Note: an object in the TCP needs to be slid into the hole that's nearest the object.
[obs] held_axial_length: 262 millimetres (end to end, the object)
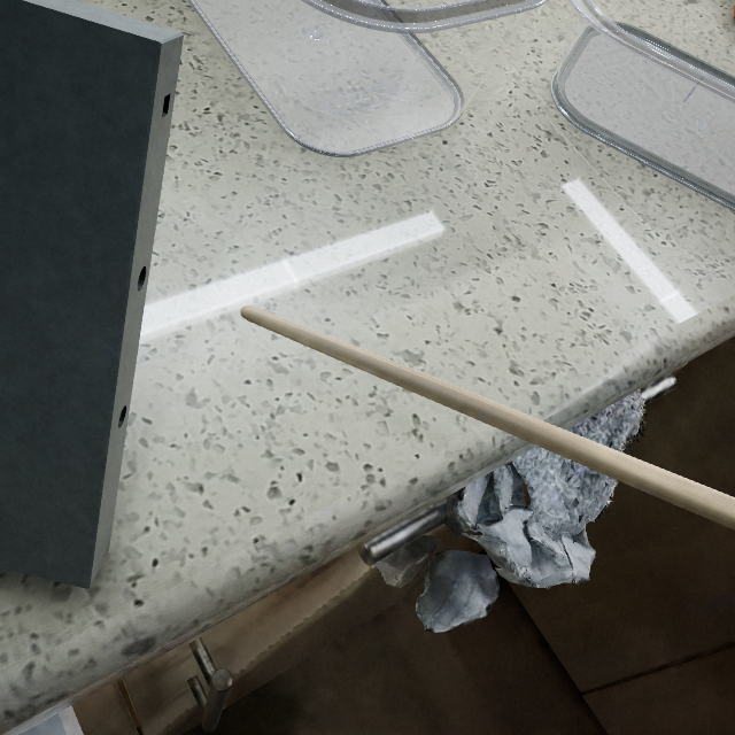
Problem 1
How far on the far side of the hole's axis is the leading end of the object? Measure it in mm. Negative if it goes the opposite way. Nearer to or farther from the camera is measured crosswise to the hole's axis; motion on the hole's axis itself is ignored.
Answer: +1.3

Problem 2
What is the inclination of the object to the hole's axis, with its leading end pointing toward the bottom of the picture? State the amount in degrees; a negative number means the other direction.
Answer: -7.0

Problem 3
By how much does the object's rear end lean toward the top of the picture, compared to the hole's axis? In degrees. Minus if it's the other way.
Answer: -7.0

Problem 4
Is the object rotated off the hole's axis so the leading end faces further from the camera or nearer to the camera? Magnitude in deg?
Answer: Further, 5.3 degrees

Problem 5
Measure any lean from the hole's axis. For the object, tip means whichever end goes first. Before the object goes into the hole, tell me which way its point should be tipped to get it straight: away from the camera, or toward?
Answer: Toward

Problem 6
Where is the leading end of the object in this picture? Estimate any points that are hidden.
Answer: [241, 309]

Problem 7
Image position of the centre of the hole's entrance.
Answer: [141, 278]

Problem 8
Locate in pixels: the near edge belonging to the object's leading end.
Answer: [240, 309]

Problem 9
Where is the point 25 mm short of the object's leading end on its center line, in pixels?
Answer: [339, 350]

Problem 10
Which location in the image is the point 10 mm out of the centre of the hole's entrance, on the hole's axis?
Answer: [184, 290]

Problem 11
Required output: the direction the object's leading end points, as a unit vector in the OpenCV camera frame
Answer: [-0.92, -0.38, 0.00]

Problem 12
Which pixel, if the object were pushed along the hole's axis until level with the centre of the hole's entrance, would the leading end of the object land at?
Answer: [142, 282]
